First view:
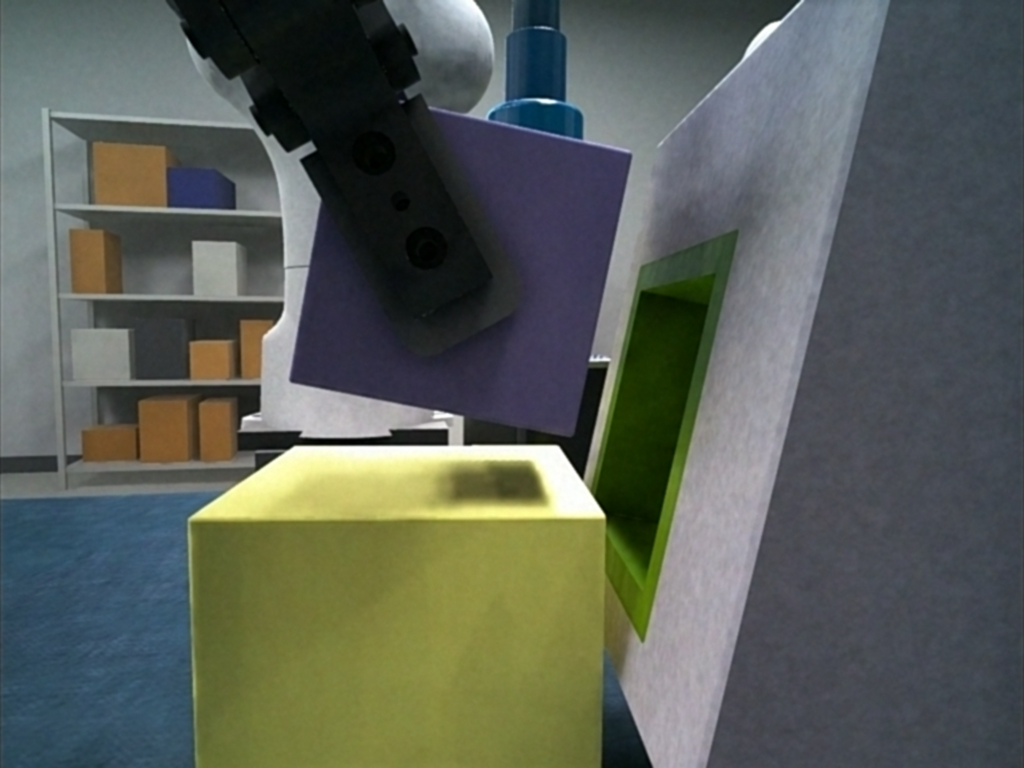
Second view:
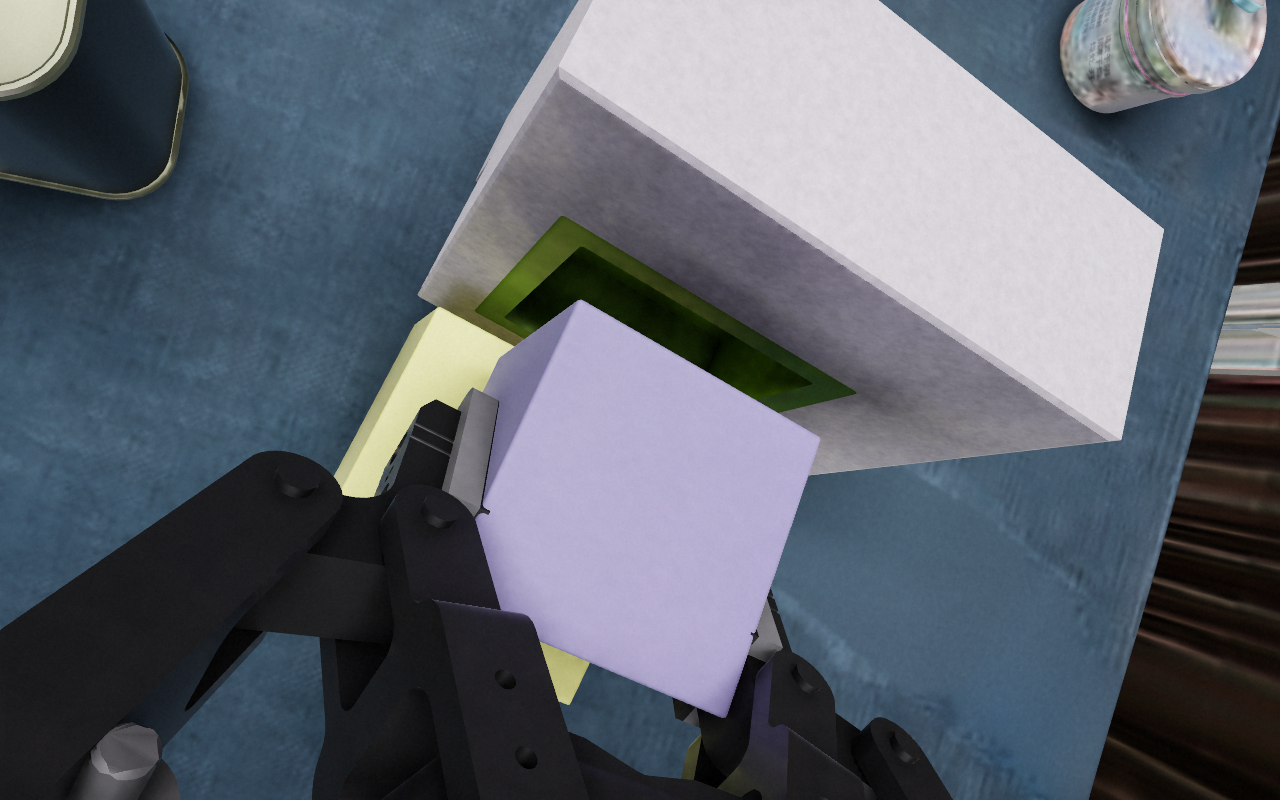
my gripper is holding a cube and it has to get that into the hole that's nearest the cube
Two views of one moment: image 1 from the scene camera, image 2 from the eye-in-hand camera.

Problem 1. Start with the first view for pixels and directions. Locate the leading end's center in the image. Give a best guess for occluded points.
[582, 301]
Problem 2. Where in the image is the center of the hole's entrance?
[641, 415]
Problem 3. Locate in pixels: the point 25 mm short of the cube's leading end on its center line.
[463, 277]
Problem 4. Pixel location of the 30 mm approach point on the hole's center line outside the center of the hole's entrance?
[499, 385]
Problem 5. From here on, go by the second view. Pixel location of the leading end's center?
[646, 393]
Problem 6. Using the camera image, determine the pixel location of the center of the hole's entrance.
[644, 347]
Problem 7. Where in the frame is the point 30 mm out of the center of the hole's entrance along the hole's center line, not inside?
[593, 468]
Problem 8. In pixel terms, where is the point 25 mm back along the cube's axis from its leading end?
[596, 511]
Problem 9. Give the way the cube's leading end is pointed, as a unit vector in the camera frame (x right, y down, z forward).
[0.37, -0.88, 0.30]
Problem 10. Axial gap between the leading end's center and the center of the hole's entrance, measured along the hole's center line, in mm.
17 mm
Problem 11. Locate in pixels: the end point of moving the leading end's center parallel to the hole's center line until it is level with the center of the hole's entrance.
[676, 320]
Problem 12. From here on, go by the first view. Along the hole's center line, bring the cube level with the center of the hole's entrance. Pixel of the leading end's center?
[660, 318]
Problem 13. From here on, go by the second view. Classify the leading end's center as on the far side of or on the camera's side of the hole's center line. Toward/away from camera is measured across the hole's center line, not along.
camera's side
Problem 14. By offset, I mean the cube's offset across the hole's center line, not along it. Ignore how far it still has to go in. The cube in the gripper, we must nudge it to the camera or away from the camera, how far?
Away from the camera, 20 mm.
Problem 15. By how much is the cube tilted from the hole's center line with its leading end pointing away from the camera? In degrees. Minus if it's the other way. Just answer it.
0
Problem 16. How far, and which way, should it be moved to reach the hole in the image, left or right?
4 mm left
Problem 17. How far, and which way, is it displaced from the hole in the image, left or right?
4 mm right
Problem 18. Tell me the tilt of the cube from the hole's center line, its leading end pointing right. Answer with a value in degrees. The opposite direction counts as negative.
0
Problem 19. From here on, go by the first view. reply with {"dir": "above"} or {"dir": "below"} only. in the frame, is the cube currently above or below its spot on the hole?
{"dir": "above"}
